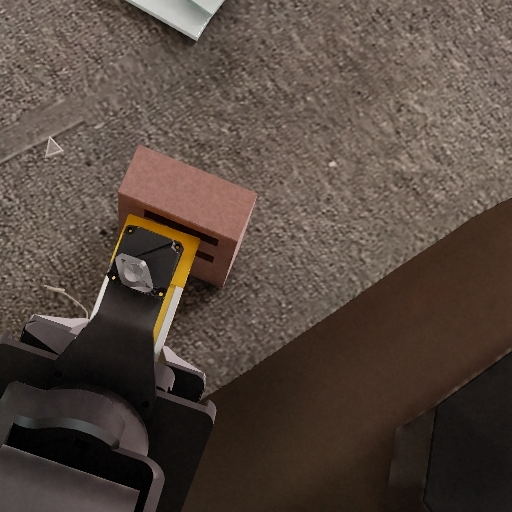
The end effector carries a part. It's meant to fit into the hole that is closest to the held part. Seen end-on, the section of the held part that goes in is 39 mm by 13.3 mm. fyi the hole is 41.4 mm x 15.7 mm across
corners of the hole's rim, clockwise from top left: (144, 208), (218, 239), (217, 246), (143, 216)

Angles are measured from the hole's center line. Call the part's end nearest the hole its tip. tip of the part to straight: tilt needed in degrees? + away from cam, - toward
-7°

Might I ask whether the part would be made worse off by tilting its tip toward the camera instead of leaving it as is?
No

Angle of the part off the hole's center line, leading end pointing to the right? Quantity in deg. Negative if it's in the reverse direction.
-3

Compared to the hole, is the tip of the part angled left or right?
Left.
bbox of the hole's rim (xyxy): [143, 208, 218, 246]
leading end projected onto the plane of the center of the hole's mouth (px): (167, 221)

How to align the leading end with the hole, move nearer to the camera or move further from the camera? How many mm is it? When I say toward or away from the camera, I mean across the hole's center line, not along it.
Can't tell exactly from this view: probably between 4.0 mm nearer and 6.0 mm further. A closer look or another angle would help.
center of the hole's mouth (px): (181, 227)
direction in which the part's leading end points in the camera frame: [0.30, -0.89, 0.35]
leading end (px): (164, 228)
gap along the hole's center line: 4.2 mm
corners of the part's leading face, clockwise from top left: (129, 213), (200, 238), (199, 243), (128, 218)
